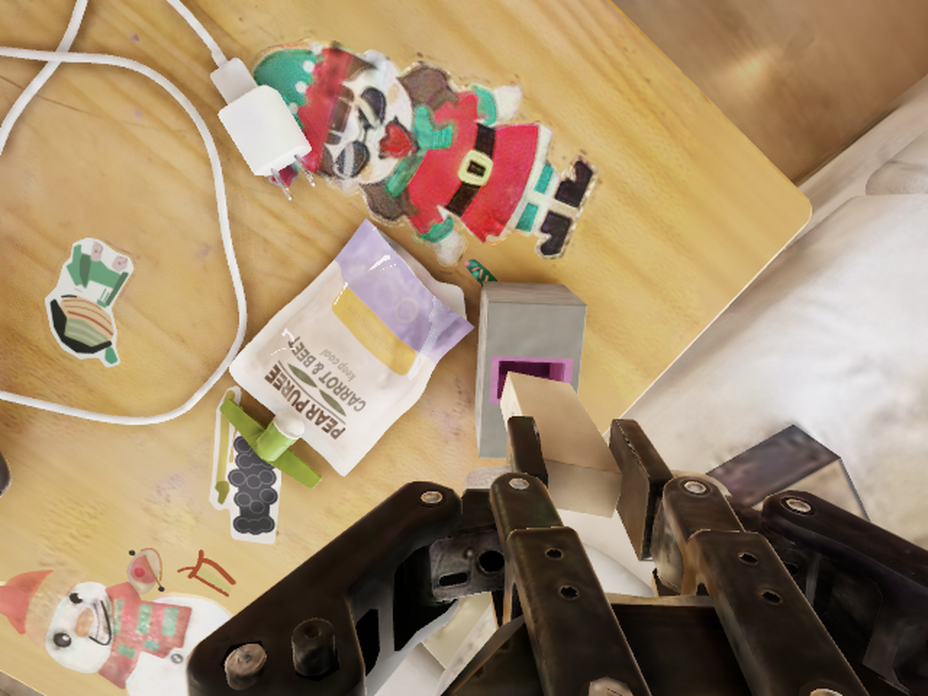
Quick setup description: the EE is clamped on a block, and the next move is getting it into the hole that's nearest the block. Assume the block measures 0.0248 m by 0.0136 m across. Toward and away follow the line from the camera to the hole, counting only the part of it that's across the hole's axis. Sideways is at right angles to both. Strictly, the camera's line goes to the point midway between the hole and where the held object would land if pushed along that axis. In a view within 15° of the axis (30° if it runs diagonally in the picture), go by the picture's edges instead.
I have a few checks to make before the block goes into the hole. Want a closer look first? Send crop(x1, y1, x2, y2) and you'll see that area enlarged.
crop(390, 250, 660, 520)
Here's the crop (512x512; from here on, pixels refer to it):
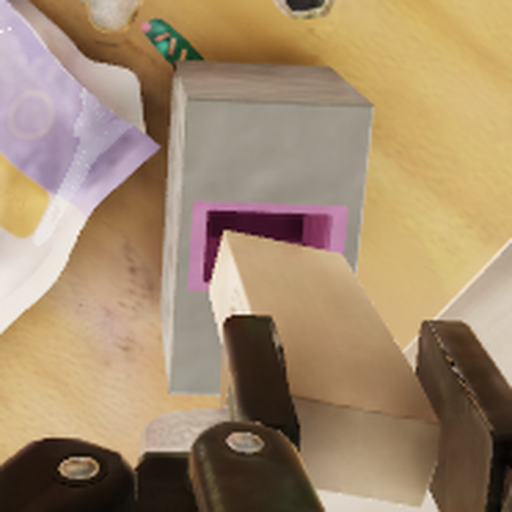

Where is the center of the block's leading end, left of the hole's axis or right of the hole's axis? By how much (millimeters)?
0 mm

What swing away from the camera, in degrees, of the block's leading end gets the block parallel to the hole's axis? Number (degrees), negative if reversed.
0

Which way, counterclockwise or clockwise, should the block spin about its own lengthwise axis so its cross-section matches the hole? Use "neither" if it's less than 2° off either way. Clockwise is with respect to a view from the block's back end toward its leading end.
Counterclockwise

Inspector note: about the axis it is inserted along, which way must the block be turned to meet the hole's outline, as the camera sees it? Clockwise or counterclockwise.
counterclockwise

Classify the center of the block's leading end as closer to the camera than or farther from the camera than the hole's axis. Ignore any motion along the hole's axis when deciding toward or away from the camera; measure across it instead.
Closer

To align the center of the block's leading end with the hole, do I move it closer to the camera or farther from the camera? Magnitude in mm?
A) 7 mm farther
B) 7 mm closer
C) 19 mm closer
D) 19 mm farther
A

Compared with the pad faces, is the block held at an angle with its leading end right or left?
Left

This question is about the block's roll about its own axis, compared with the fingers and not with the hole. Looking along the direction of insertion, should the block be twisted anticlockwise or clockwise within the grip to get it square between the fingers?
anticlockwise

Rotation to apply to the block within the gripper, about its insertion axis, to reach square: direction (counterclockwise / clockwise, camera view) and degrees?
counterclockwise, 11°

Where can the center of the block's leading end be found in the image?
[275, 272]

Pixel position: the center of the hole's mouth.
[267, 249]

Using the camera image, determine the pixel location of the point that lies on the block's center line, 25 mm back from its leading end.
[294, 318]

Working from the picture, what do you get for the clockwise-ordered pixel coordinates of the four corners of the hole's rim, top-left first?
[207, 210], [333, 214], [326, 287], [202, 282]

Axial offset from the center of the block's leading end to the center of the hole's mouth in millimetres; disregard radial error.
32 mm

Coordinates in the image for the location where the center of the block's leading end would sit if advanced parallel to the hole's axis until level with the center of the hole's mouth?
[256, 225]

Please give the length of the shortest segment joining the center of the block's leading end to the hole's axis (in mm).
7
